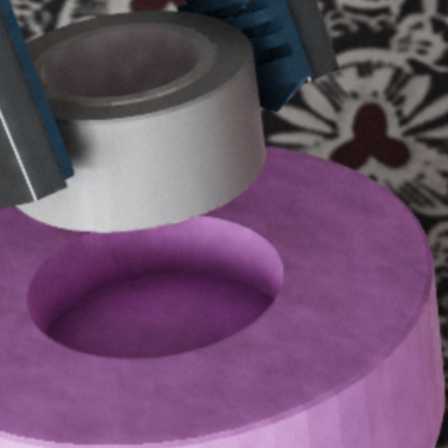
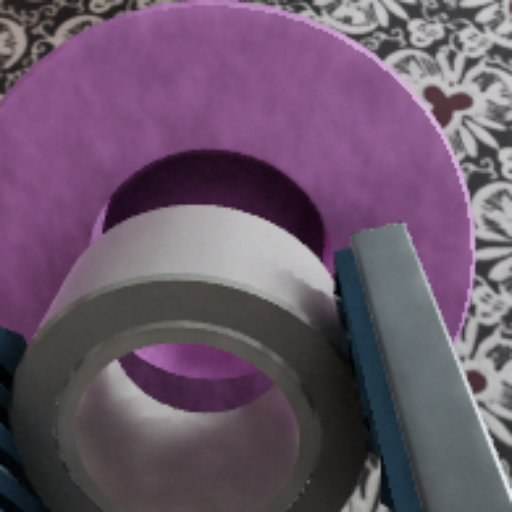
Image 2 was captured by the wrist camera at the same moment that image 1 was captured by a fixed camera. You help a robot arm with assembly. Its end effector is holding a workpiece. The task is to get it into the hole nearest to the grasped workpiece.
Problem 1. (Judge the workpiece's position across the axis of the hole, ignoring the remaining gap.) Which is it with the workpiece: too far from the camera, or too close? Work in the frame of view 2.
Too far from the camera, 1.9 mm.
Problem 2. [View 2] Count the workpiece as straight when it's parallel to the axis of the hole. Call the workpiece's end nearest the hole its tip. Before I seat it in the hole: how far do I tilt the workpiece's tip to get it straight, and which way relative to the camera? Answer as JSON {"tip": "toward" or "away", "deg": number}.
{"tip": "away", "deg": 5.5}
